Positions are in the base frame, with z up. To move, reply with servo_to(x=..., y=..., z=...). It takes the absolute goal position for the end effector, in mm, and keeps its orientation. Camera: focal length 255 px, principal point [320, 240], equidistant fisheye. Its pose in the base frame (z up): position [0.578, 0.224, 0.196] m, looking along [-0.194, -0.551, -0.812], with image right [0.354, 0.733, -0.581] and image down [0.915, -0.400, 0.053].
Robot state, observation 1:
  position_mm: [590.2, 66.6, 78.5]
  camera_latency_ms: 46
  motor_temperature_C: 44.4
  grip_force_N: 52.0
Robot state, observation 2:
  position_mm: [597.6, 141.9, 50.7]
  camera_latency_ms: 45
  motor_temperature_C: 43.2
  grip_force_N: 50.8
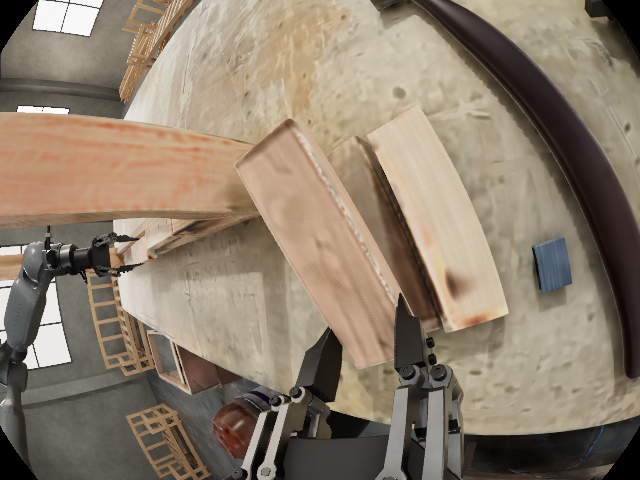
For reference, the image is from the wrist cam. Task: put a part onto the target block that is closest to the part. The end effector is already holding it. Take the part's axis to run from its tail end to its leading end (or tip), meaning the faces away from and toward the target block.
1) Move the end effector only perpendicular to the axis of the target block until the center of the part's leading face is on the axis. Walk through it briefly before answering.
Now at [597.6, 141.9, 50.7]
Move by [-0.2, 7.4, 0.0]
x: 597.6 - 0.2 = 597.4
y: 141.9 + 7.4 = 149.3
z: 50.7 + 0.0 = 50.7
Answer: servo_to(x=597.4, y=149.3, z=50.7)
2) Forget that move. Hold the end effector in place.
servo_to(x=597.6, y=141.9, z=50.7)
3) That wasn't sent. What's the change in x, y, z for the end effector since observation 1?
[7.4, 75.3, -27.8]
